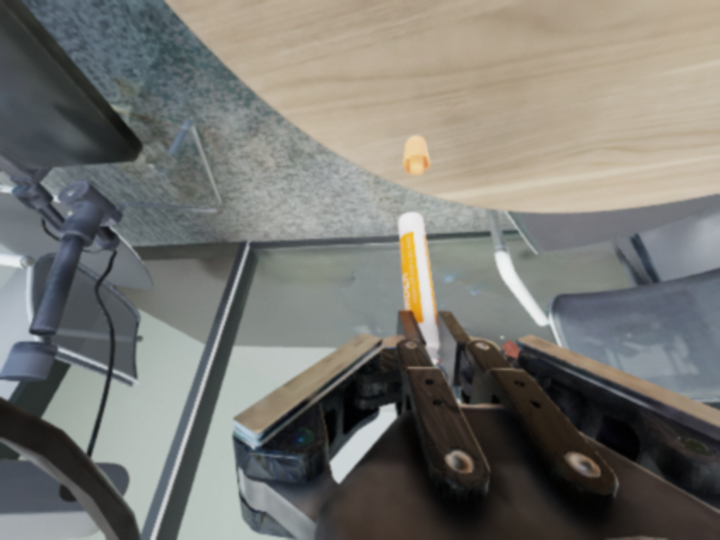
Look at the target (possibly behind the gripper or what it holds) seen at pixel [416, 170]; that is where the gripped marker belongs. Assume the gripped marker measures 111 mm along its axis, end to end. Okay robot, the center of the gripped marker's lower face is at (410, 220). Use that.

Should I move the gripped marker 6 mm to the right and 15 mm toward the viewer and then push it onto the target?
No. Tilt the gripped marker's back end 4° to the left, pivoting on its leading end. Then make that move, and slide it straight on.
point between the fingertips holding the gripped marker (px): (423, 327)
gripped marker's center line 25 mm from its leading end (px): (413, 249)
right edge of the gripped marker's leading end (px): (422, 219)
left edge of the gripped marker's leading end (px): (398, 221)
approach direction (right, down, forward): [0.07, -0.85, 0.52]
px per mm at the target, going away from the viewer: 1.1
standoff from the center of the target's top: 34 mm
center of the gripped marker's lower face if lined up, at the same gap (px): (418, 204)
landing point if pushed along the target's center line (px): (409, 186)
